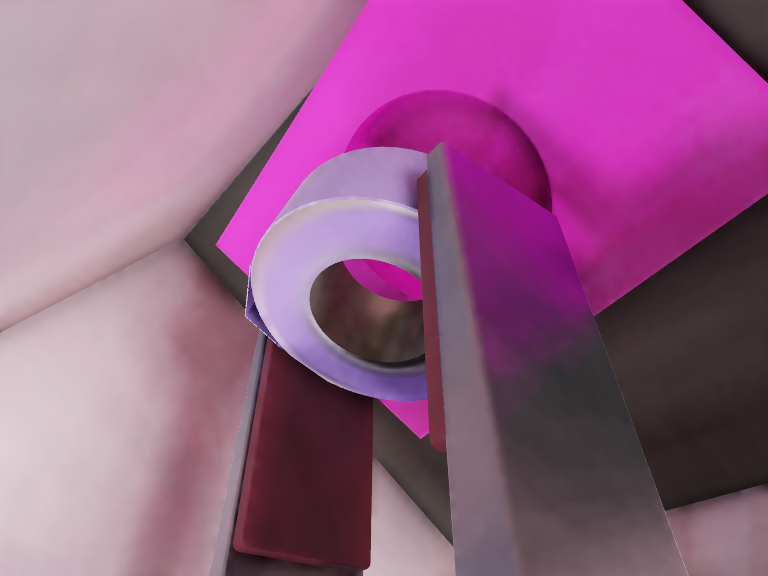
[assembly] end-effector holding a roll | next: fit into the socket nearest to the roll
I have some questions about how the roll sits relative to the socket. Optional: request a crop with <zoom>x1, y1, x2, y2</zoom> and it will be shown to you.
<zoom>270, 40, 670, 440</zoom>
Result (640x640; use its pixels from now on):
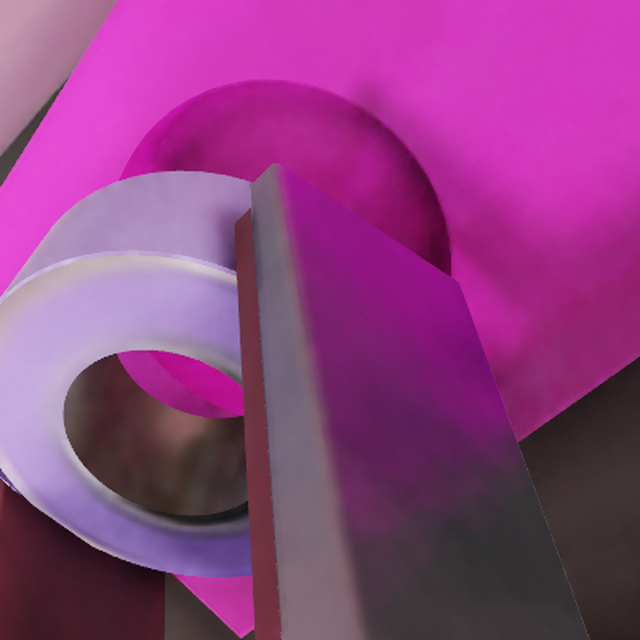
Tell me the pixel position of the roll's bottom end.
[190, 345]
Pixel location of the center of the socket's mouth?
[255, 266]
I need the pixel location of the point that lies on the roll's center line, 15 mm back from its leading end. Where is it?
[157, 426]
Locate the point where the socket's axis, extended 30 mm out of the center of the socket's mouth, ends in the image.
[167, 351]
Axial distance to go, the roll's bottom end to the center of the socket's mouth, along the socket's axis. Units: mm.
21.3 mm
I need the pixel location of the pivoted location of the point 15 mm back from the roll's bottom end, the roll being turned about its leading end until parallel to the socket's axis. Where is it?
[136, 399]
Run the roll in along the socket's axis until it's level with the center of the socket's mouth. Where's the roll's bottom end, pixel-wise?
[249, 286]
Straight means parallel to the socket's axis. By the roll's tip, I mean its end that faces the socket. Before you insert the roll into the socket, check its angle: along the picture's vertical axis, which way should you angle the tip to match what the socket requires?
Down
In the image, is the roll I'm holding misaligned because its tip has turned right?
No
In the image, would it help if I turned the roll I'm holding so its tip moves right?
Yes
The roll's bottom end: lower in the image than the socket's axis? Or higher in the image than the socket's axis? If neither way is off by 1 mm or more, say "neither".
Lower
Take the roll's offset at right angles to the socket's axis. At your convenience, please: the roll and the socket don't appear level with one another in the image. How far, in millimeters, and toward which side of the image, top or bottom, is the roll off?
Toward the bottom, 3.0 mm
